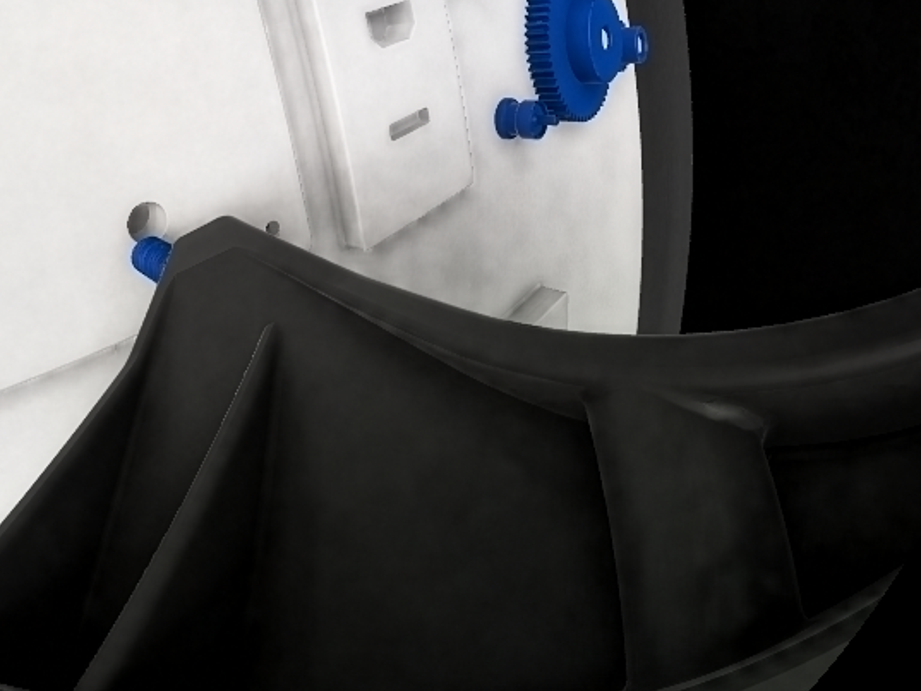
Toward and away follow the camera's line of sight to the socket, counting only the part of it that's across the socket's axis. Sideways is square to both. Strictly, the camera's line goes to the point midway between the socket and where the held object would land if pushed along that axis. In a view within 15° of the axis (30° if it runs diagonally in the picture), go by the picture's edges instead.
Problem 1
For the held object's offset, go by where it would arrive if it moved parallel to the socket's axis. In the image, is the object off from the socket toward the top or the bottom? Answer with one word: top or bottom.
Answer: bottom
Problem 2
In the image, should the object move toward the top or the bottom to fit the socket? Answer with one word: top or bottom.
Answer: top
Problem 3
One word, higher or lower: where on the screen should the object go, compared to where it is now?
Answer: higher
